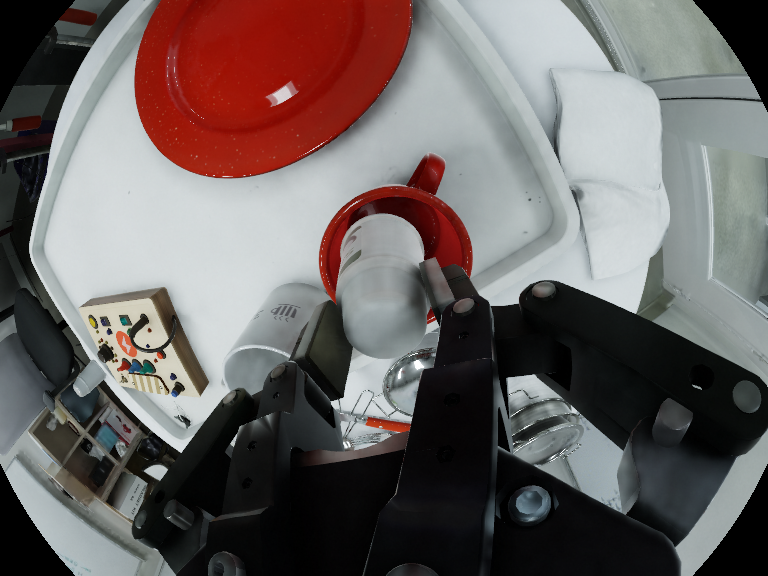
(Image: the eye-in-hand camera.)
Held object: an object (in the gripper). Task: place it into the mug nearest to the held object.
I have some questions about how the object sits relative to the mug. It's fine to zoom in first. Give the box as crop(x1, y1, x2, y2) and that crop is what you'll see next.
crop(200, 100, 490, 390)
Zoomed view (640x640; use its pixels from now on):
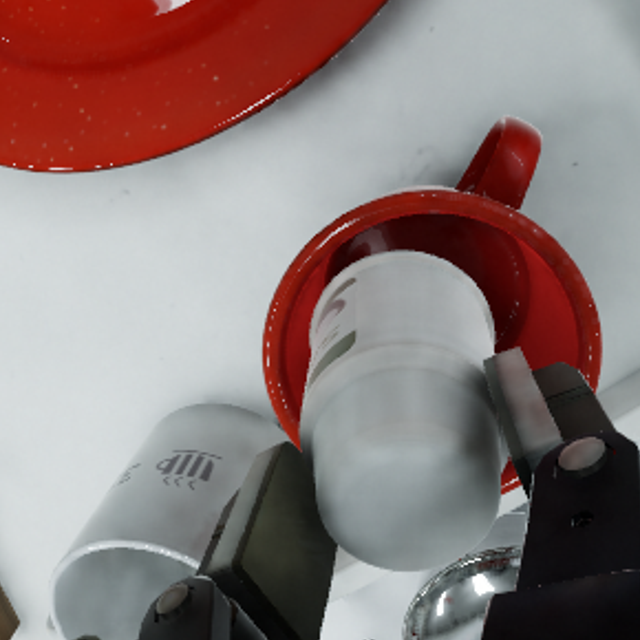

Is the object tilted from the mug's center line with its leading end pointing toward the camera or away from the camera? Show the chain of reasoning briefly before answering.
If it were straight, the object would be seen about 18° from end-on
It's seen about 23° from end-on
Its rear end leans 23 - 18 = 5° away from the camera, so its leading end points toward the camera
Final answer: Toward

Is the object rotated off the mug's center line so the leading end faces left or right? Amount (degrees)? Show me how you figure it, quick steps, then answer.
Leading end at (402, 337)
50 mm back along its center line: (406, 446)
If it were straight, that would be at (397, 426)
The difference has a component of 9.1 px right
At about 5.63 px/mm, that's 9.1 / 5.63 = 1.6 mm
Its rear end leans asin(1.6 / 50) = 2° that way, so its leading end points left
Final answer: Left, 2 degrees

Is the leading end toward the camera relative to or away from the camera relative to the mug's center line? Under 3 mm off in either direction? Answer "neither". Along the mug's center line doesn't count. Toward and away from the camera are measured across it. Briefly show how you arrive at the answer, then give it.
Leading end at (402, 337), mug at (433, 367)
Gap along the axis ≈ 5.5 mm
Pushed straight in, it lands at (402, 330)
Its miss has a component of 37.6 px toward the camera
Scale that way ≈ 3.64 px/mm
Offset = 37.6 / 3.64 = 10.3 mm
Final answer: Toward
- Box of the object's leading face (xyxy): [311, 249, 493, 416]
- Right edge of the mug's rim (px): (587, 367)
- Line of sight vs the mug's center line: 21 degrees
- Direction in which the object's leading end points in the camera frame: [-0.02, -0.50, 0.87]
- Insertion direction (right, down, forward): [0.01, -0.43, 0.90]
